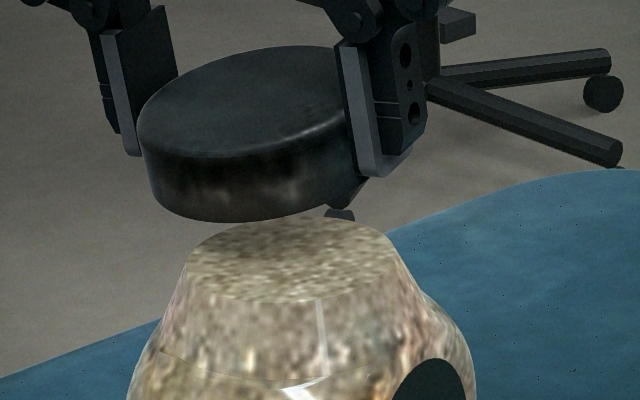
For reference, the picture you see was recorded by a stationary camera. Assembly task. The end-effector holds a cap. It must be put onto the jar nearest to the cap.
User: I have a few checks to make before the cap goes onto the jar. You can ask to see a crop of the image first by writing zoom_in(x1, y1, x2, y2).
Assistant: zoom_in(70, 0, 440, 370)
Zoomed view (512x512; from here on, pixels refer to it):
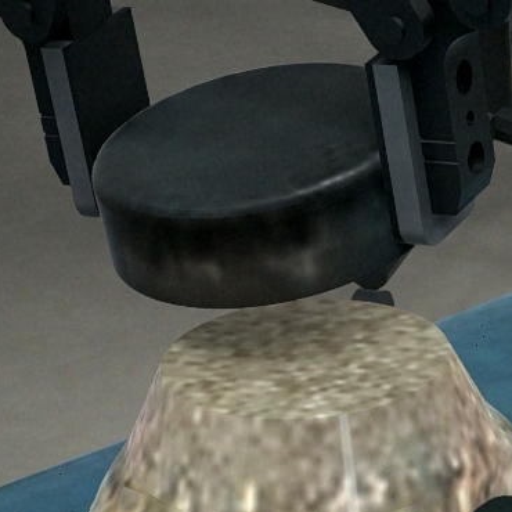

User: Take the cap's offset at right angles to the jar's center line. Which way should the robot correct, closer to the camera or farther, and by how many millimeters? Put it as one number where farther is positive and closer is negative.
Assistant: -28.5 mm

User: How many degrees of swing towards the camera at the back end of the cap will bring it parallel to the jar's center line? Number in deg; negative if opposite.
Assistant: -6

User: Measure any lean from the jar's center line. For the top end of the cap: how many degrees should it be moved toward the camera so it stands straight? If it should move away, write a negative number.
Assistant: -6°

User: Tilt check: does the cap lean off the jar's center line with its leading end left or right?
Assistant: Right

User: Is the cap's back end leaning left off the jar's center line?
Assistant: Yes

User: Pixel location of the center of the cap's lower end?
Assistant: x=277, y=223

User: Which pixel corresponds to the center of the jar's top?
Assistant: x=304, y=356

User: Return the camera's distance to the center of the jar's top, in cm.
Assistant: 52.4 cm

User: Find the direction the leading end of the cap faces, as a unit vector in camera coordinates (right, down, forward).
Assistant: [0.18, 0.86, 0.47]

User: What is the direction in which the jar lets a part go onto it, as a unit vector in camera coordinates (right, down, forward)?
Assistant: [0.06, 0.92, 0.38]

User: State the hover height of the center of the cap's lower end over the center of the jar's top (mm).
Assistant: 15.9

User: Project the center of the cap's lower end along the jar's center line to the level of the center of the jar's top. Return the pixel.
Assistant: x=283, y=298

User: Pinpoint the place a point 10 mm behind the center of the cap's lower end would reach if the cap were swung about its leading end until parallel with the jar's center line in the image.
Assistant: x=273, y=174
